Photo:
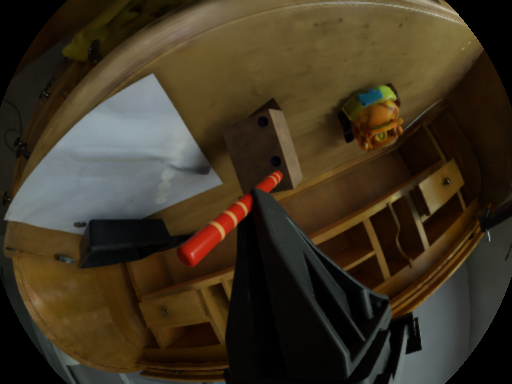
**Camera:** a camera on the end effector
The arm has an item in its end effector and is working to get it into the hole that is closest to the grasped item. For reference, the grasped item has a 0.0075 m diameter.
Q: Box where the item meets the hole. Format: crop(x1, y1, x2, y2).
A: crop(220, 130, 320, 230)
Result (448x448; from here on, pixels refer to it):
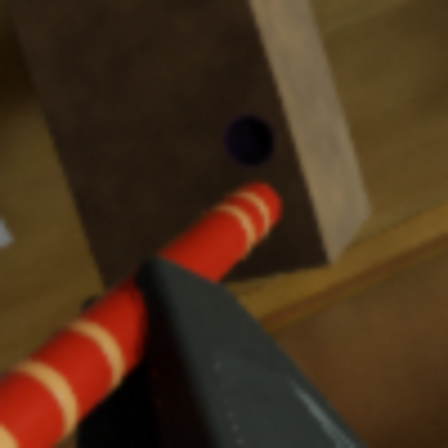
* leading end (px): (259, 203)
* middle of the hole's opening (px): (249, 141)
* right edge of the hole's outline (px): (273, 144)
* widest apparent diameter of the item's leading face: 50 px
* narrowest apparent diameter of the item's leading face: 45 px
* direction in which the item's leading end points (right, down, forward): [0.41, -0.35, 0.84]
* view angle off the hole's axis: 22.9°
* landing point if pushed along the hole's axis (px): (297, 171)
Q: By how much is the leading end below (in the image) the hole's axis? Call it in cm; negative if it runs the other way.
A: 0.42
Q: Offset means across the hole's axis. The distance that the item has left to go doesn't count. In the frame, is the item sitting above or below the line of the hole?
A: Below
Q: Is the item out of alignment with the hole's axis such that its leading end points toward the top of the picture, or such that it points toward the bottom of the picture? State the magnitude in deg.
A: up, 0.3°
